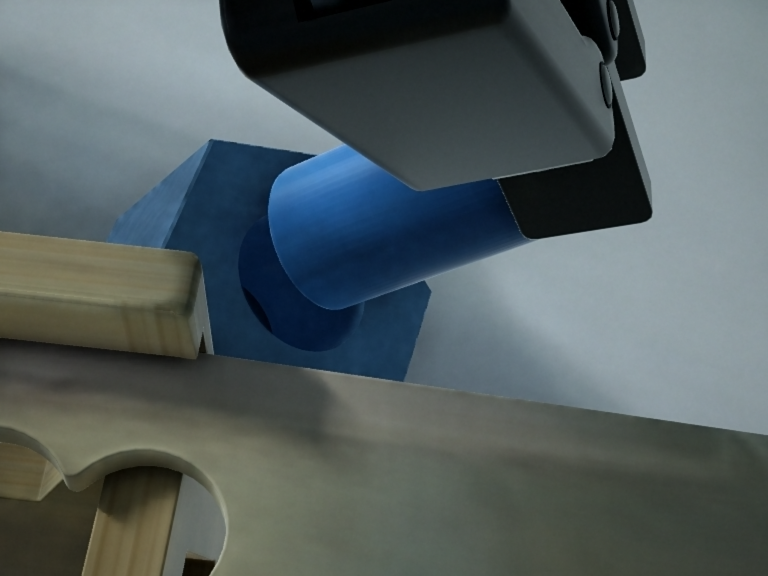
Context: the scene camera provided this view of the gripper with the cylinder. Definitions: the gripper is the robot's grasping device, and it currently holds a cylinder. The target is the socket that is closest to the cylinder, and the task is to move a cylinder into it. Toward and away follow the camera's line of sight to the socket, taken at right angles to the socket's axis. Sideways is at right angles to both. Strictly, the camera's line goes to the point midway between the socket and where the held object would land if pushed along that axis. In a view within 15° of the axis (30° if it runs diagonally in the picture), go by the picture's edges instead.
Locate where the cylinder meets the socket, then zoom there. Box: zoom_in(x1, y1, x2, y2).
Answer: zoom_in(150, 120, 550, 520)
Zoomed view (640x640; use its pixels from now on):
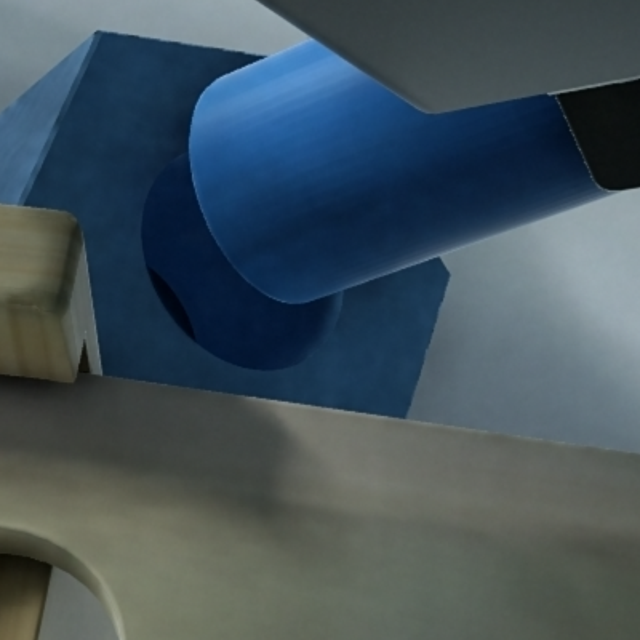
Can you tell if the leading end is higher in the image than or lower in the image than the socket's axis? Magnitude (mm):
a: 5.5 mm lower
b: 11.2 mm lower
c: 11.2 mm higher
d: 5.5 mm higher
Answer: d
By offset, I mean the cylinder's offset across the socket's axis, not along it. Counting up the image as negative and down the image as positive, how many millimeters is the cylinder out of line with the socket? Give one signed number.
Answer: -5.5 mm
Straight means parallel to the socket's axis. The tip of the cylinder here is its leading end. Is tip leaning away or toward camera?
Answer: toward
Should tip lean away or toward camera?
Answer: away
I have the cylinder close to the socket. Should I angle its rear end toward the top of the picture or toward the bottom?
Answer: Top
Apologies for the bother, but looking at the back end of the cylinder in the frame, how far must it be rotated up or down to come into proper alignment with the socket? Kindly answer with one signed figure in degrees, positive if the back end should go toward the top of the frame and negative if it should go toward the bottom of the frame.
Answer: +10°
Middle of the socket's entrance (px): (245, 256)
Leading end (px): (260, 191)
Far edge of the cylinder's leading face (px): (310, 153)
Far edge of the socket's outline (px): (319, 207)
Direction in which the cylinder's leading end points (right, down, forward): [-0.82, 0.29, 0.50]
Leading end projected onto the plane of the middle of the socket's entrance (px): (223, 216)
